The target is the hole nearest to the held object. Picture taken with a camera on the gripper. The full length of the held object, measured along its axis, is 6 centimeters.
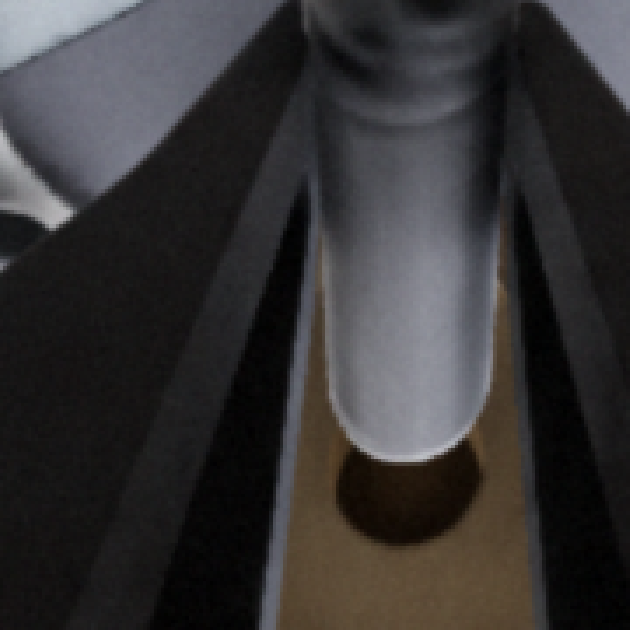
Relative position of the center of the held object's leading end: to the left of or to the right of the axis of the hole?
right
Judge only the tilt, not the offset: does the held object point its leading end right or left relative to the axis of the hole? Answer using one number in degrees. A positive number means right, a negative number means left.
-3
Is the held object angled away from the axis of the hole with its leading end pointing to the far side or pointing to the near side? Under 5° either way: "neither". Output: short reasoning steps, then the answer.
If it were straight, the held object would be seen about 18° from end-on
It's seen about 34° from end-on
Its rear end leans 34 - 18 = 16° to the far side, so its leading end points to the near side
Final answer: near side
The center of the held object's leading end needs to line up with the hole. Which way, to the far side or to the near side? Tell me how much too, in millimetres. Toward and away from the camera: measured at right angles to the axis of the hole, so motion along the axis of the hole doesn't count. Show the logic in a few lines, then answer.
Leading end at (407, 402), hole at (406, 458)
Gap along the axis ≈ 32.0 mm
Pushed straight in, it lands at (416, 491)
Its miss has a component of 34.6 px to the near side
Scale that way ≈ 9.06 px/mm
Offset = 34.6 / 9.06 = 3.8 mm
Final answer: far side, 3.8 mm
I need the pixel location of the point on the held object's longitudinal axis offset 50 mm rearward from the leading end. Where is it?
(405, 23)
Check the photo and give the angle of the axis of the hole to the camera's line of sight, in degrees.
16°
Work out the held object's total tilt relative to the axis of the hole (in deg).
16°
